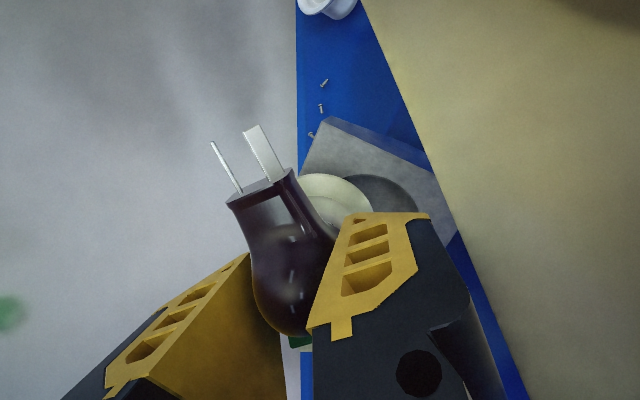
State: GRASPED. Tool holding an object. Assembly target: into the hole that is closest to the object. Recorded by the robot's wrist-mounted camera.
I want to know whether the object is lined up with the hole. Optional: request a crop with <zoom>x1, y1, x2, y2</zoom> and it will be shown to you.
<zoom>200, 70, 530, 400</zoom>
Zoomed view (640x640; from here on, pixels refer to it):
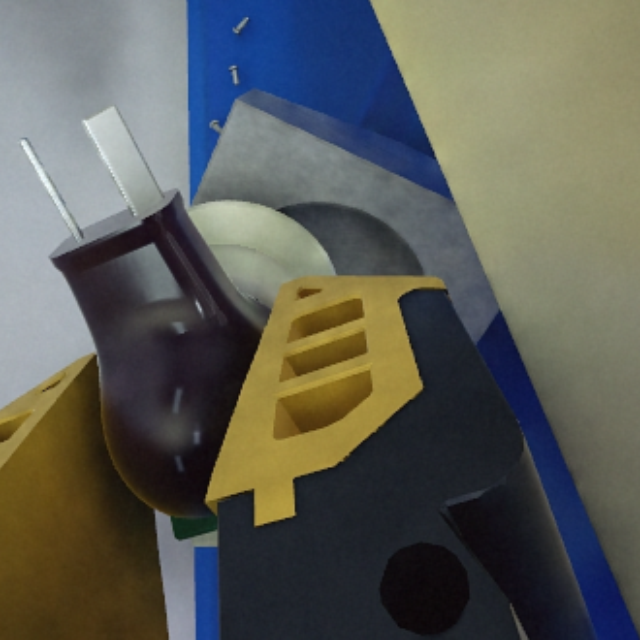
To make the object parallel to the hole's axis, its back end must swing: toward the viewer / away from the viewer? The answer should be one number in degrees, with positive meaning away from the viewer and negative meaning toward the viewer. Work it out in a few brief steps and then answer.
If it were straight, the object would be seen about 27° from end-on
It's seen about 27° from end-on
Its back end leans 27 - 27 = 0°
Answer: 0
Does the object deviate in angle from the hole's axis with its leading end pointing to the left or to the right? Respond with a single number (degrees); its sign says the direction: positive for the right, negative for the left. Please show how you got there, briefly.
Leading end at (233, 300)
50 mm back along its center line: (197, 441)
If it were straight, that would be at (170, 427)
The difference has a component of 29.9 px to the right
At about 6.3 px/mm, that's 29.9 / 6.3 = 4.7 mm
Its back end leans asin(4.7 / 50) = 5° that way, so its leading end points to the left
Answer: -5
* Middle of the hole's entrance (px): (318, 305)
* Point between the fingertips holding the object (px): (210, 343)
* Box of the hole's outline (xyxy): [214, 202, 430, 398]
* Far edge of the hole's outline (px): (286, 391)
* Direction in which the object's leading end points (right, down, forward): [0.12, -0.38, 0.92]
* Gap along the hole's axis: 4.4 mm
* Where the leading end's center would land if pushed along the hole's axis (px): (237, 293)
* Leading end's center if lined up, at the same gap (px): (317, 313)
